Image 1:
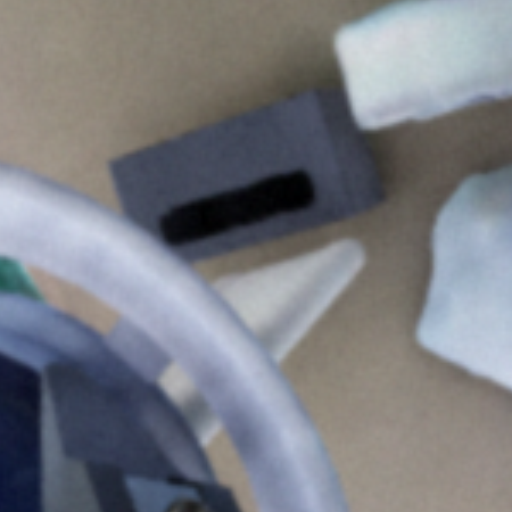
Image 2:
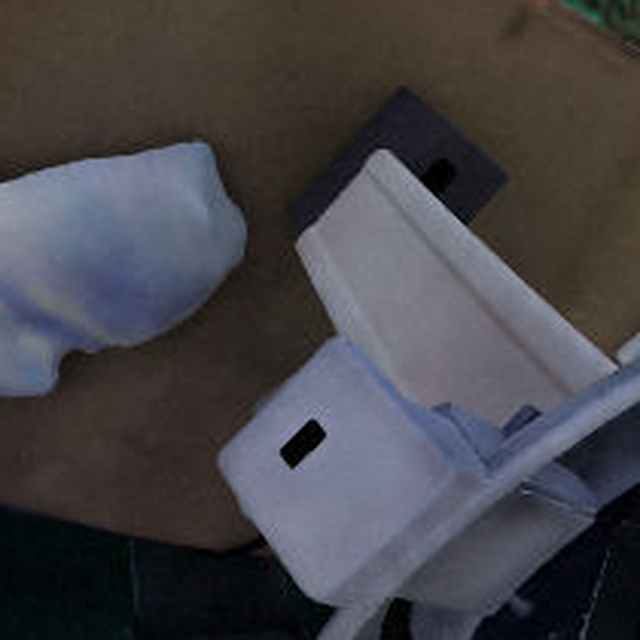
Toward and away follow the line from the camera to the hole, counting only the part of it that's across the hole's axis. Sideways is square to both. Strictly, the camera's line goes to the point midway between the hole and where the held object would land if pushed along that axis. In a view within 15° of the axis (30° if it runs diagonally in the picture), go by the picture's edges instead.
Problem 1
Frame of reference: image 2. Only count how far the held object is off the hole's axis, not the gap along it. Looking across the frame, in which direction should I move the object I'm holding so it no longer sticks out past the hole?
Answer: To the right.

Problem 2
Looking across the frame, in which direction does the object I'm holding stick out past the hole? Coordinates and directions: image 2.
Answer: To the left.

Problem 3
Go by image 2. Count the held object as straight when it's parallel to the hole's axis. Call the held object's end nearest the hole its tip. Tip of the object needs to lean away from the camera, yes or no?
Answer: No

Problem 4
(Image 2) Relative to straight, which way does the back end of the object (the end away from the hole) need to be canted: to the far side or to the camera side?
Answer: Far side

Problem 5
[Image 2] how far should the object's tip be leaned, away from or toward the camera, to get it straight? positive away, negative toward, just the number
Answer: -4°

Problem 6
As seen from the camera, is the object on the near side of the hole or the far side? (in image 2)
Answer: near

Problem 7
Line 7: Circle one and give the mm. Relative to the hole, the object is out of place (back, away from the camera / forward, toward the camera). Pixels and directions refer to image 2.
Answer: Forward, toward the camera, 22.4 mm

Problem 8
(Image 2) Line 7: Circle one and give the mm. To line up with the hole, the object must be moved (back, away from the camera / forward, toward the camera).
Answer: Back, away from the camera, 22.4 mm
